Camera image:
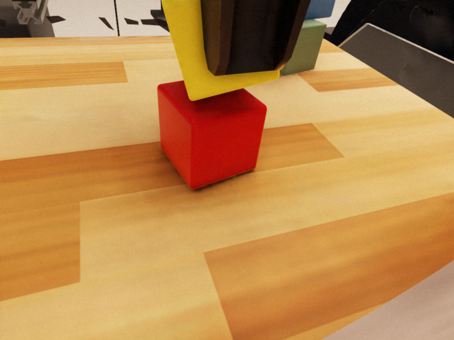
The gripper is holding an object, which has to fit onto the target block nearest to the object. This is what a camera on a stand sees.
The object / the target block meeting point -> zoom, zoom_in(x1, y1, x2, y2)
zoom_in(70, 0, 310, 240)
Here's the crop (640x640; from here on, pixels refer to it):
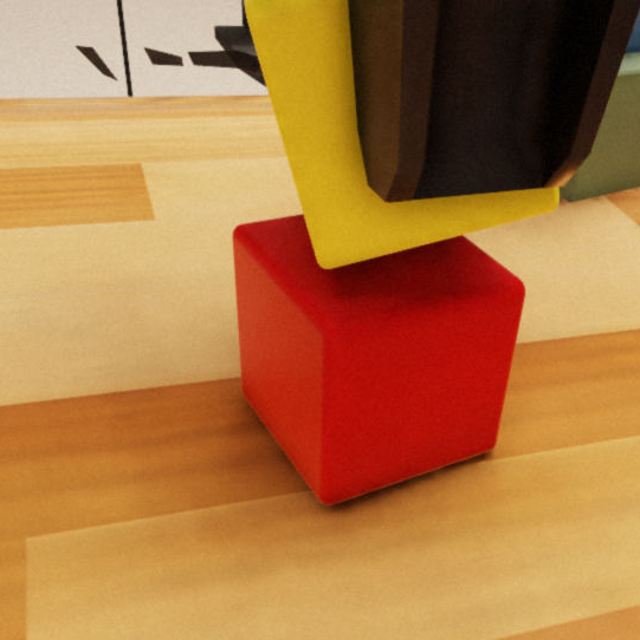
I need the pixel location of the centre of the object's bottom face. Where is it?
[418, 193]
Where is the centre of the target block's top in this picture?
[376, 250]
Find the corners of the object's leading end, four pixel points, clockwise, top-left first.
[299, 177], [496, 126], [563, 214], [321, 276]
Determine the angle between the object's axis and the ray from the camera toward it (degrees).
65 degrees
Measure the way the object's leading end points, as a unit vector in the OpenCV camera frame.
[0.17, 0.73, 0.67]
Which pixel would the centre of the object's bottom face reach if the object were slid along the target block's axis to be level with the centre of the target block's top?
[413, 241]
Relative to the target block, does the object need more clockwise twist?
No.
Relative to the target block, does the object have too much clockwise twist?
Yes.
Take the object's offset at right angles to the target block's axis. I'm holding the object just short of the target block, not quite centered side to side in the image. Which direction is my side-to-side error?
Rightward.
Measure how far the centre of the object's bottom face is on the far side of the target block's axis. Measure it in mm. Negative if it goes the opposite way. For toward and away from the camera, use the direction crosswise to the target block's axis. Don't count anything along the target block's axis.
3.8
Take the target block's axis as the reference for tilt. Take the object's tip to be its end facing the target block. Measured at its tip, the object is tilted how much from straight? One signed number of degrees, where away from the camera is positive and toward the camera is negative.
+3°
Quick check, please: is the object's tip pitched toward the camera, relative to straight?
No
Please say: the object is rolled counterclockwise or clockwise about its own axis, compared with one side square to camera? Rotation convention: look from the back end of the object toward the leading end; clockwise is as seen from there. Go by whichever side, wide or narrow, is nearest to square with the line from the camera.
Counterclockwise
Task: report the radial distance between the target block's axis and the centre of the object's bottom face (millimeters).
6.1 mm
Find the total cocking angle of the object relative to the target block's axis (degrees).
15 degrees
